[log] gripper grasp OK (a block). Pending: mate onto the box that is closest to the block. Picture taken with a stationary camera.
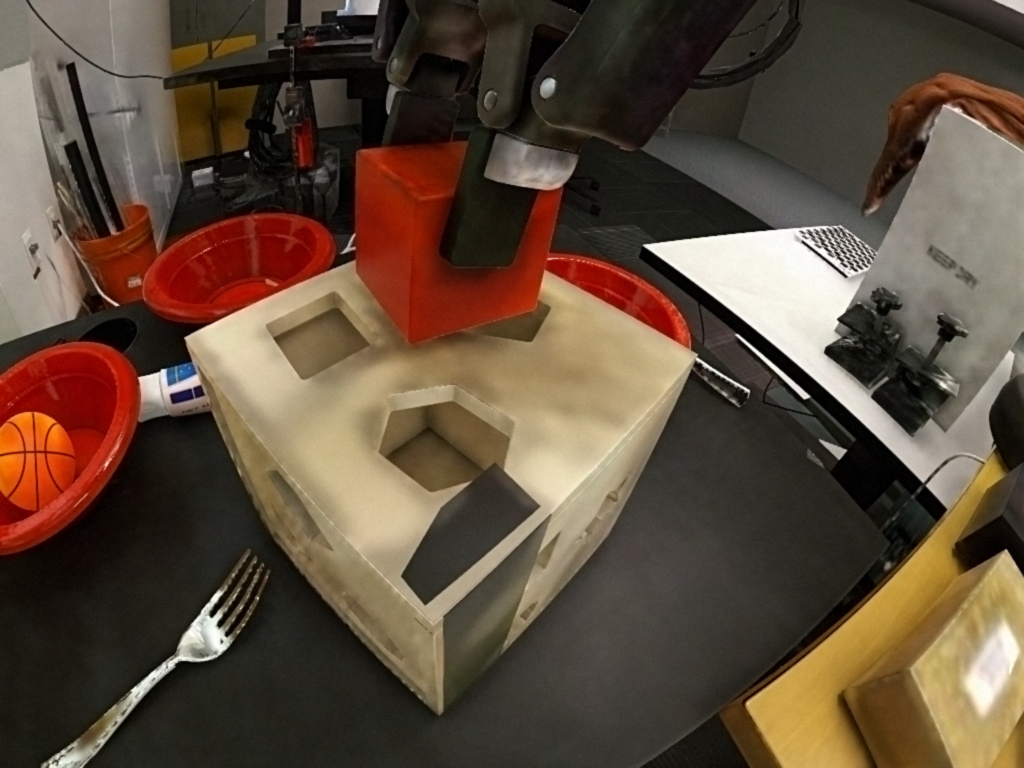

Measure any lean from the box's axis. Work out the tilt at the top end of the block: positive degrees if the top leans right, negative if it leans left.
+2.0°

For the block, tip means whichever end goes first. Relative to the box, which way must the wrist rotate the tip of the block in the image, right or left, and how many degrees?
Right, 2.0 degrees

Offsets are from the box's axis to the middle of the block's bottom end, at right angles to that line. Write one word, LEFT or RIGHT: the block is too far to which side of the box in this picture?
LEFT
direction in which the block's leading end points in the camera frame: [-0.16, 0.73, 0.67]

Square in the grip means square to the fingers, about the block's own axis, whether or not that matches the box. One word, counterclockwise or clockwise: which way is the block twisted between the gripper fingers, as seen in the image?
counterclockwise

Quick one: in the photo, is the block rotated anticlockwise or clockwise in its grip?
It's rotated anticlockwise in its grip.
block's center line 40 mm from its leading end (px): [454, 181]
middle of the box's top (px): [443, 341]
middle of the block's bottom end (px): [442, 290]
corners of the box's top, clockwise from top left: [183, 338], [451, 222], [700, 353], [435, 628]

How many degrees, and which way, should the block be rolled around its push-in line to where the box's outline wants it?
14.7° counterclockwise.

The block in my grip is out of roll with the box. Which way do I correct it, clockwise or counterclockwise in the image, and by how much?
Counterclockwise, by 14.7°.
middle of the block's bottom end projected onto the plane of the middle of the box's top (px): [441, 324]

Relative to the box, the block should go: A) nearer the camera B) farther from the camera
A
